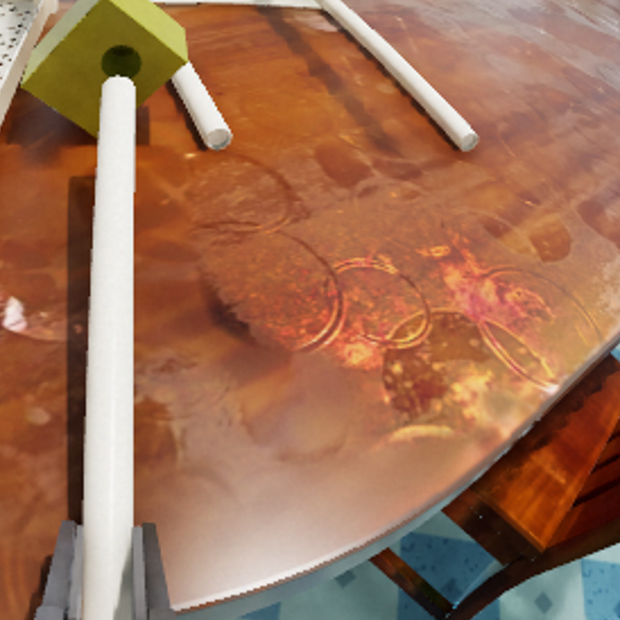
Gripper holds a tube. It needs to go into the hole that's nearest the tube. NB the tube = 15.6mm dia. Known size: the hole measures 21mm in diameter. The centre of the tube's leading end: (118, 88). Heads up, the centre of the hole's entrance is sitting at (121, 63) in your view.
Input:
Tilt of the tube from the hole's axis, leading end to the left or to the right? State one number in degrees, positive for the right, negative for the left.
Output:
-1
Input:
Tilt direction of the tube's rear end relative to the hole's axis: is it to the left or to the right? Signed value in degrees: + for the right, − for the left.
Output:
1
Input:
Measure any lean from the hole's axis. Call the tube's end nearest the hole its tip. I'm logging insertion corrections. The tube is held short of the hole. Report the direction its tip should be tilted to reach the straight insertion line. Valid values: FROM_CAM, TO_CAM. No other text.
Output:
FROM_CAM
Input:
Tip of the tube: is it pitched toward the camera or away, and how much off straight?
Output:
Toward, 10°
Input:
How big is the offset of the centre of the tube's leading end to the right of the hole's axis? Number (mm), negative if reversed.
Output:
-0.4
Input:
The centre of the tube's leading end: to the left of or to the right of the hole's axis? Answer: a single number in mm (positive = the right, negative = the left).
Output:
-0.4
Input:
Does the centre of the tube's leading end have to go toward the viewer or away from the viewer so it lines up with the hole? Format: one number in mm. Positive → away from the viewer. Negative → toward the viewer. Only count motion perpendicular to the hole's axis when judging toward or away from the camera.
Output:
0.0
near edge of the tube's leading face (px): (119, 76)
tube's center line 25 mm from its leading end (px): (117, 122)
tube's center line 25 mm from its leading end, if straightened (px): (116, 114)
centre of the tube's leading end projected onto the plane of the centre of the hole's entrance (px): (120, 63)
